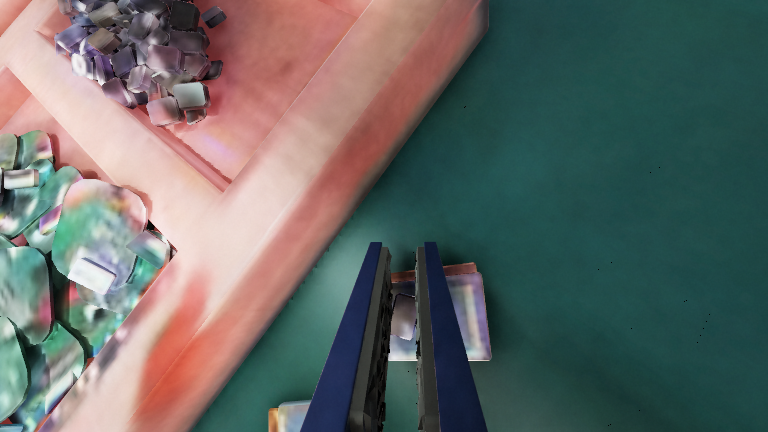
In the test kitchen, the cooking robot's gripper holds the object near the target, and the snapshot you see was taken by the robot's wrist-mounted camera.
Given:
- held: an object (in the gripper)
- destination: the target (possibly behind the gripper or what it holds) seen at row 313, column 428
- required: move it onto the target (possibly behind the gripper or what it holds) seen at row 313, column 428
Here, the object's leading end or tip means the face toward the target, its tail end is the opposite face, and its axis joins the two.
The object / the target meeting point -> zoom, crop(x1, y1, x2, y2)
crop(270, 182, 520, 432)
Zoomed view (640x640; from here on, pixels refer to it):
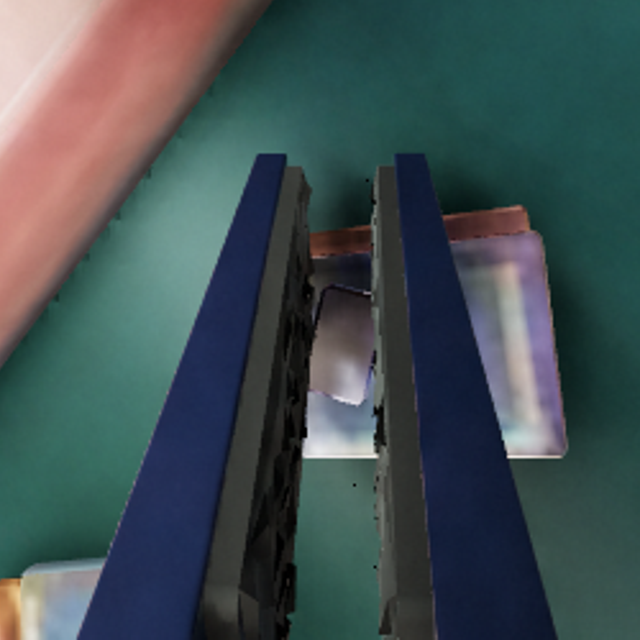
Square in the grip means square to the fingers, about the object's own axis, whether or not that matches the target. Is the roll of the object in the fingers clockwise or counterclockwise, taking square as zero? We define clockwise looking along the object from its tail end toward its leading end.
clockwise
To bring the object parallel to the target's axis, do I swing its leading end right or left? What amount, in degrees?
Hard to tell from this view: somewhere between 11° left and 18° right. I'd look again from closer, or from another side.
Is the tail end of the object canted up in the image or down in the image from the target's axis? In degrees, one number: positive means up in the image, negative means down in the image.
-5
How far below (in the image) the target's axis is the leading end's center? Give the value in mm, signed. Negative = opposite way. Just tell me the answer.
0.3
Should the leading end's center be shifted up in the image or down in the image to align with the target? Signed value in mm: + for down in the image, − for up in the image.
-0.3
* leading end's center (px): (344, 340)
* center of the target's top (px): (405, 336)
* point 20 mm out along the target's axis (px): (391, 353)
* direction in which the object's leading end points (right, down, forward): [0.10, 0.17, 0.98]
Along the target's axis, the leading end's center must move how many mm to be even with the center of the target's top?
Can't tell exactly when looking along the axis: roughly 0 to 11 mm. A look from the side would help.
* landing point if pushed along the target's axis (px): (348, 338)
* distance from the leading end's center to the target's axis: 7.8 mm
